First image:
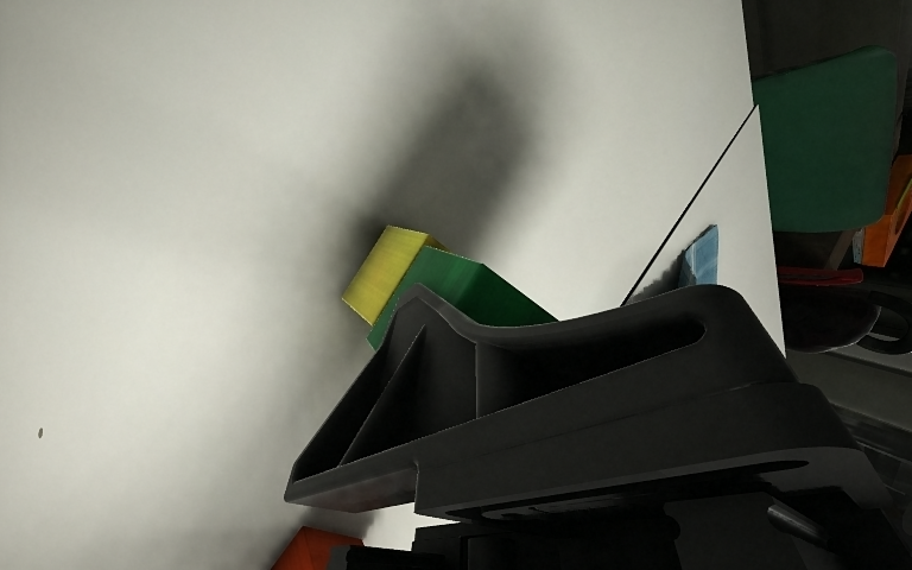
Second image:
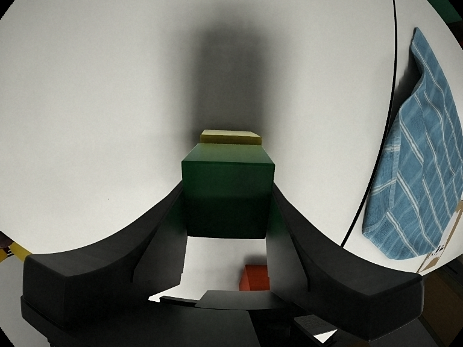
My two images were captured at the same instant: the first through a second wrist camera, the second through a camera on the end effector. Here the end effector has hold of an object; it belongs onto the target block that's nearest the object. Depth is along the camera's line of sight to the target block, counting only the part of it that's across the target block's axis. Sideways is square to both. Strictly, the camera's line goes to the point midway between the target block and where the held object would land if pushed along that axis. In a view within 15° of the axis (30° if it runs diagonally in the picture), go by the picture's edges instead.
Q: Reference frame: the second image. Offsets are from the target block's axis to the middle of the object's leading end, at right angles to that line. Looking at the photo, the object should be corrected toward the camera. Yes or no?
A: Yes

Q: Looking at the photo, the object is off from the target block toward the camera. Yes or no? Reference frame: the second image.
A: No

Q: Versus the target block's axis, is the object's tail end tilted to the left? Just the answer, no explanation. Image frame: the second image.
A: Yes

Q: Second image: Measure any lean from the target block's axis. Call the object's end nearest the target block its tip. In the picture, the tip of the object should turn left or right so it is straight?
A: left

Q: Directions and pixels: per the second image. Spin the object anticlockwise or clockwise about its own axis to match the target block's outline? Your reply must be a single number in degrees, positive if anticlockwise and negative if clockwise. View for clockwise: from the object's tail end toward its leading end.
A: -1
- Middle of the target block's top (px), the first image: (438, 302)
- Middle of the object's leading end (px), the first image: (435, 315)
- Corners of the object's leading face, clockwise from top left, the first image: (423, 244), (495, 294), (446, 377), (364, 339)
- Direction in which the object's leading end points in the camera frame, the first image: [-0.47, -0.22, 0.85]
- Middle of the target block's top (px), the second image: (230, 165)
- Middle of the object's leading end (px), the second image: (228, 174)
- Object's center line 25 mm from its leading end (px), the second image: (228, 187)
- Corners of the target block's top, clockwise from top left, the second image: (199, 134), (262, 136), (257, 194), (199, 193)
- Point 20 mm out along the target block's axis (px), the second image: (231, 173)
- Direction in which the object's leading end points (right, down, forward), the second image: [0.01, -0.34, 0.94]
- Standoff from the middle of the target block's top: 5.2 mm
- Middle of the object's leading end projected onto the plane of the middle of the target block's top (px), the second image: (228, 172)
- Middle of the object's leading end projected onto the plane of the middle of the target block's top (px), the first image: (430, 311)
